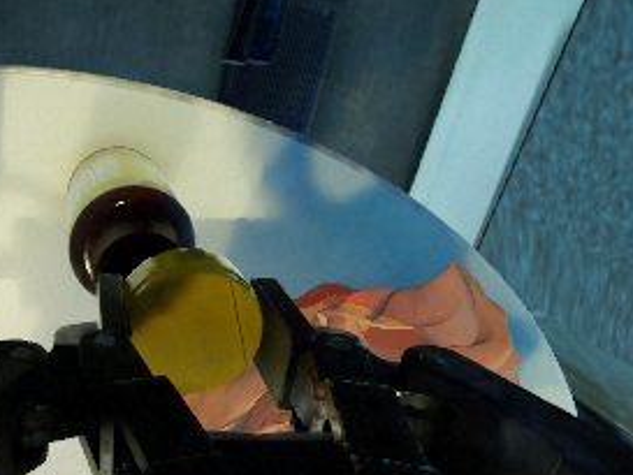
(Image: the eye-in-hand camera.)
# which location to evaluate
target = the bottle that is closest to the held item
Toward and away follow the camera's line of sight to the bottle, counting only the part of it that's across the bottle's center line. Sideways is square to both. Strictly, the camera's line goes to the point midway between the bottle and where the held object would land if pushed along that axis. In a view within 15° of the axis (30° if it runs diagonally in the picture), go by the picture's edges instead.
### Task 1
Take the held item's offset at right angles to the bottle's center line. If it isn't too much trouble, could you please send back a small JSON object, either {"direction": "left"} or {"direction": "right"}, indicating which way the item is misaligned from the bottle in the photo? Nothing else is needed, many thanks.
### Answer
{"direction": "right"}
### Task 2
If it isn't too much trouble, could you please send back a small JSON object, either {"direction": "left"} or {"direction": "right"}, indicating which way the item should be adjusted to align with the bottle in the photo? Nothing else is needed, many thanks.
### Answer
{"direction": "left"}
